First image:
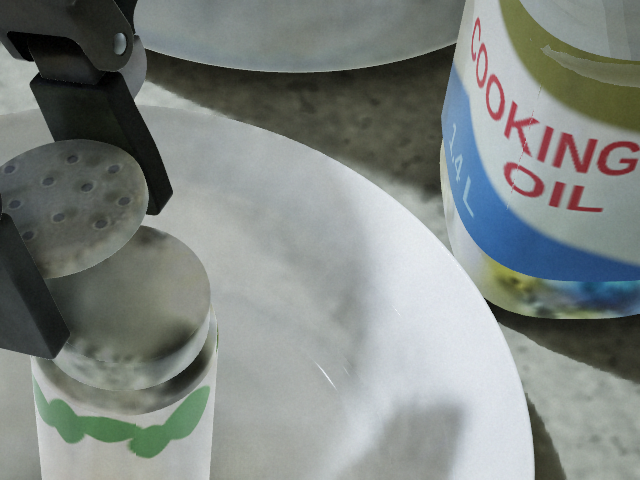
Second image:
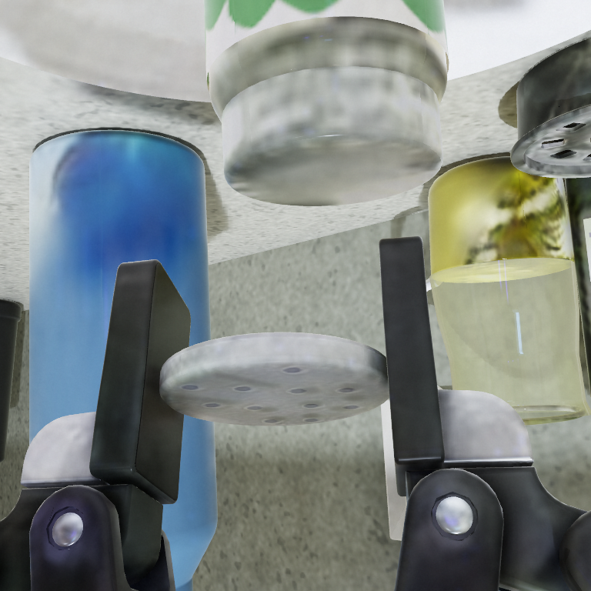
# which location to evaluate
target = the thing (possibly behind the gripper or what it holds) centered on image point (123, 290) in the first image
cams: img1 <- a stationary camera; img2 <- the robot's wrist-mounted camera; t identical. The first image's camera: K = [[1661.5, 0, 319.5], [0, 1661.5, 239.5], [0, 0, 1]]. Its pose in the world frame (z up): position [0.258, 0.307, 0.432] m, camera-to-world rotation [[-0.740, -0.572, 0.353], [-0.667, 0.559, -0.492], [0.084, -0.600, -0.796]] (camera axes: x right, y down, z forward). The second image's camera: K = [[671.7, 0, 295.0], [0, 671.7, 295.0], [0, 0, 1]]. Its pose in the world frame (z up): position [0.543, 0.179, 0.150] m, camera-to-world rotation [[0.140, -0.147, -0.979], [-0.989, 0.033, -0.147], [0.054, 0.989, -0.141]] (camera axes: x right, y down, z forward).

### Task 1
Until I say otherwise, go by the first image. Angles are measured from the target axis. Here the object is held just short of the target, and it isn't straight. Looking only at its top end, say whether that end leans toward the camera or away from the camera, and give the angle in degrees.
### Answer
Away from the camera, 9.7°
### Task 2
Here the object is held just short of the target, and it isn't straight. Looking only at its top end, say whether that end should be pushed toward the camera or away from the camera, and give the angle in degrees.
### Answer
Toward the camera, 9.7°
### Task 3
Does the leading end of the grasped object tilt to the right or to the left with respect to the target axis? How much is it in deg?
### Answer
right, 13.1°
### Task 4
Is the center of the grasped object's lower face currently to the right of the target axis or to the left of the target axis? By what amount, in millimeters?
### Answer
left, 13.3 mm
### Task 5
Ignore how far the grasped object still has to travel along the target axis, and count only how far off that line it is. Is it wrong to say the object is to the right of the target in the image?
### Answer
Yes
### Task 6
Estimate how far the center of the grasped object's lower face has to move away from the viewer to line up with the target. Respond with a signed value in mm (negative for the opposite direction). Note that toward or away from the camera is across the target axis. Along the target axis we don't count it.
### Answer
4.8
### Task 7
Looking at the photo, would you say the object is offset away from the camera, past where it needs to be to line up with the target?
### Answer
No
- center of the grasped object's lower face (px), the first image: [61, 215]
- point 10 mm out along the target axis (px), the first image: [123, 265]
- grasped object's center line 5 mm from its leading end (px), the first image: [54, 198]
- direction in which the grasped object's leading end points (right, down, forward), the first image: [0.16, 0.70, 0.70]
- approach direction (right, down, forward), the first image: [-0.08, 0.60, 0.80]
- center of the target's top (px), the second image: [333, 178]
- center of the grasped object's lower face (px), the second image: [276, 371]
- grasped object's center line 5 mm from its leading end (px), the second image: [277, 400]
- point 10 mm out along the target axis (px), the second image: [336, 229]
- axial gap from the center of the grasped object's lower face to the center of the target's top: 35.8 mm
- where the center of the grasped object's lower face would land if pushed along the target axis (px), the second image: [266, 169]
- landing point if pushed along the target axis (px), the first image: [67, 309]
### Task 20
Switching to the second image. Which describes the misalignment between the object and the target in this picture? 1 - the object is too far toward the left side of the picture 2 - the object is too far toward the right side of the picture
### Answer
1
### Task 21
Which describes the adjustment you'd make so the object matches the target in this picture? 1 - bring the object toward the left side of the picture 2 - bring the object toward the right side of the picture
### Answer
2
